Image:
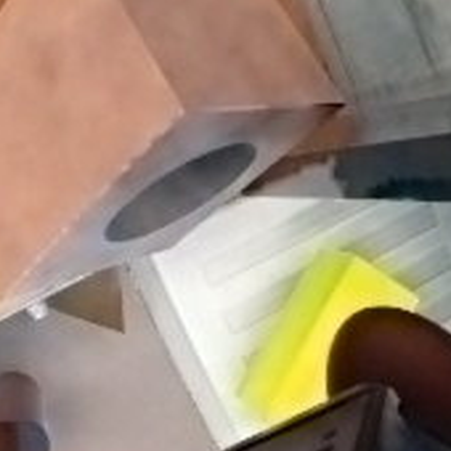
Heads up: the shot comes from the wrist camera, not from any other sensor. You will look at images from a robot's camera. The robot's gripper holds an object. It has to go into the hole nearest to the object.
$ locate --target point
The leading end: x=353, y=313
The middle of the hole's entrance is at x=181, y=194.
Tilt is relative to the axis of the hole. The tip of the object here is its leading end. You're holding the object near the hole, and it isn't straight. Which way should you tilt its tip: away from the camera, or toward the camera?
toward
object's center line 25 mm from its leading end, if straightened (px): x=413, y=407
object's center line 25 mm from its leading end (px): x=413, y=408
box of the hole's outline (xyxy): [104, 143, 257, 242]
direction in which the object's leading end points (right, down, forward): [-0.53, -0.84, 0.13]
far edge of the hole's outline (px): x=196, y=209
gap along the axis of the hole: 44 mm
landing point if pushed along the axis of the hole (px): x=251, y=151
